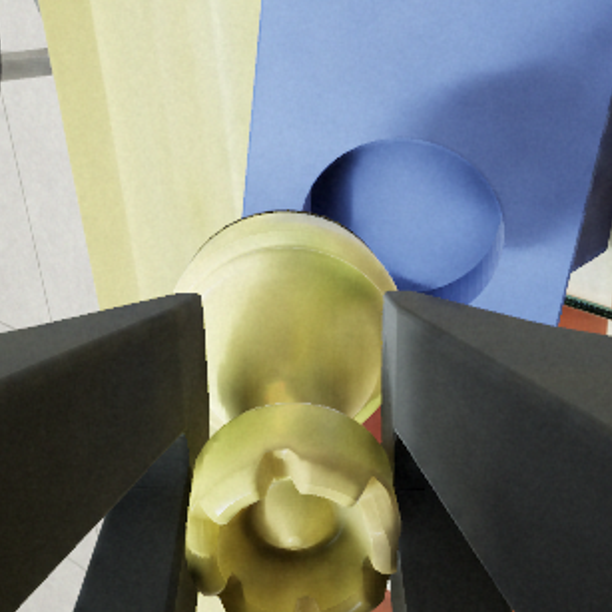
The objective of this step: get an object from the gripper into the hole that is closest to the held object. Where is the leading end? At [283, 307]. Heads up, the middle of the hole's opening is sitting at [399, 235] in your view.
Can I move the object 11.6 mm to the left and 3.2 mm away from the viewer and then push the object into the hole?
No. That move goes the wrong way. Swing the object's tail end 10° to the left, pivoting on its leading end. Shift the object 11.6 mm to the right and 3.2 mm away from the viewer. Then push it straight in.
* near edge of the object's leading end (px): [306, 210]
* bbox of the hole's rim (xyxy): [299, 138, 503, 325]
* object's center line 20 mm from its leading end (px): [288, 403]
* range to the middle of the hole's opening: 15.3 cm
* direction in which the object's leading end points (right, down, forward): [0.02, -0.43, 0.90]
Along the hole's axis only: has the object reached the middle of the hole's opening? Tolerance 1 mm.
no
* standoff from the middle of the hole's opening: 35.9 mm
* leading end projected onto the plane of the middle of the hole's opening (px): [324, 195]
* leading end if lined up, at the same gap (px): [379, 358]
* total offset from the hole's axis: 12.0 mm
